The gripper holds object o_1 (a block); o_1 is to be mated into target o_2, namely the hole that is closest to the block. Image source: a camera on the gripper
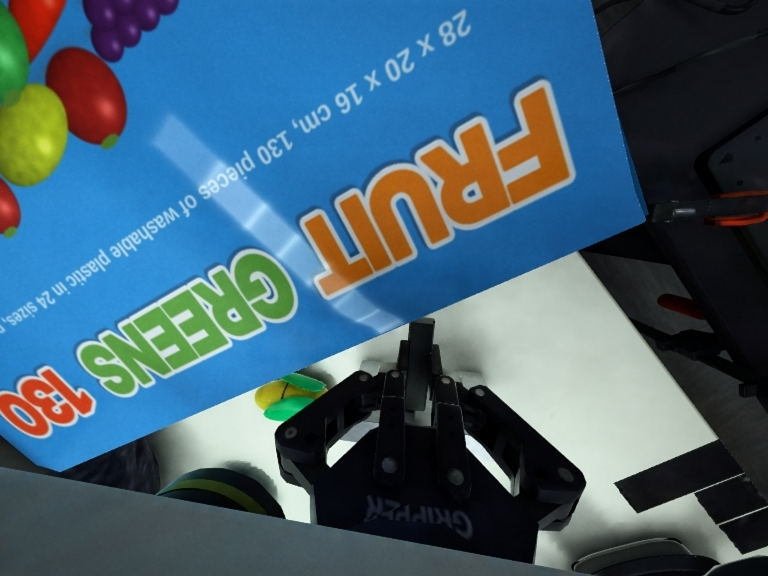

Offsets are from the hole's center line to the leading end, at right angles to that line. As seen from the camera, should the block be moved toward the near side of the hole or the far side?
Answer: far
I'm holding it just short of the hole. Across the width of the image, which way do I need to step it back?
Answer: To the left.
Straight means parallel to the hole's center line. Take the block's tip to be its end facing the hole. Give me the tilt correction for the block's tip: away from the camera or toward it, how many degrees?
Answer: Away from the camera, 3°
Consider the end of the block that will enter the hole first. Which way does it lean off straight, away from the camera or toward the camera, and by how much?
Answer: Toward the camera, 3°
